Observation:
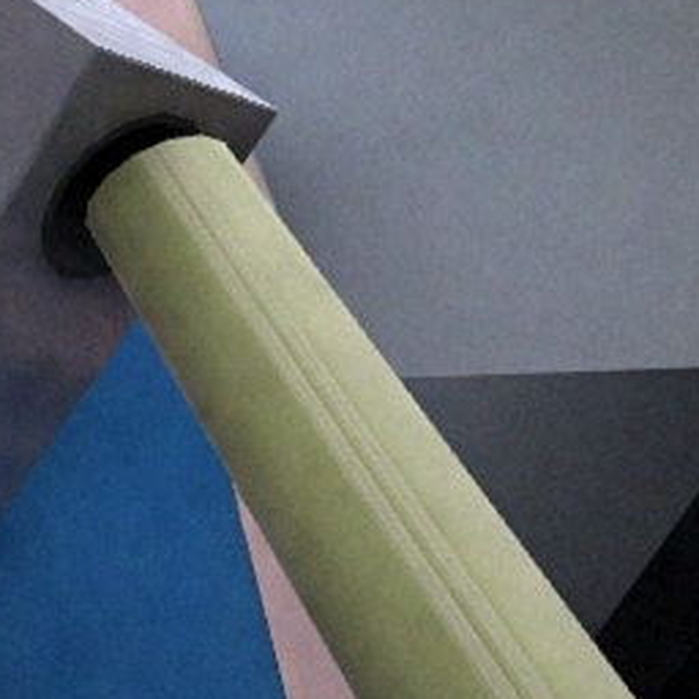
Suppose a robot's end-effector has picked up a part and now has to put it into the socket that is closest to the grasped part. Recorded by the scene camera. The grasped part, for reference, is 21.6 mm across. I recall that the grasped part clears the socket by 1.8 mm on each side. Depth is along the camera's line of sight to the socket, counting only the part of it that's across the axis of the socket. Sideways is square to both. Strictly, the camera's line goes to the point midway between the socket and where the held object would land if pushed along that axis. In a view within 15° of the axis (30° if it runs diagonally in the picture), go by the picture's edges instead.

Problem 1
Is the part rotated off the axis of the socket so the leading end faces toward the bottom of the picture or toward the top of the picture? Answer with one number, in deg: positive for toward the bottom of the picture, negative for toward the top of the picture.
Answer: -15

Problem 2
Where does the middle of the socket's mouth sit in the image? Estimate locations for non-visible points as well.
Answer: [125, 200]

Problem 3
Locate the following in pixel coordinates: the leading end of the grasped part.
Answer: [158, 191]

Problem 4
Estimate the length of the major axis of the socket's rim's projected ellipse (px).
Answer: 180 px

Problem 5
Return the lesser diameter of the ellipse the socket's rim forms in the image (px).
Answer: 103 px

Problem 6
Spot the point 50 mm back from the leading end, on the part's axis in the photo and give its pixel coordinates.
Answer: [382, 536]

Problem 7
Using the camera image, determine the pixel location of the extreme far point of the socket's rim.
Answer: [163, 232]

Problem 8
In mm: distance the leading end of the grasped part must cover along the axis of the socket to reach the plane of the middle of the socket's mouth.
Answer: 3.2 mm

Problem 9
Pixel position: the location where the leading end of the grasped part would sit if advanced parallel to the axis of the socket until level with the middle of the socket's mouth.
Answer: [143, 178]

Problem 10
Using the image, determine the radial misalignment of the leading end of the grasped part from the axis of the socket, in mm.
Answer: 3.9 mm
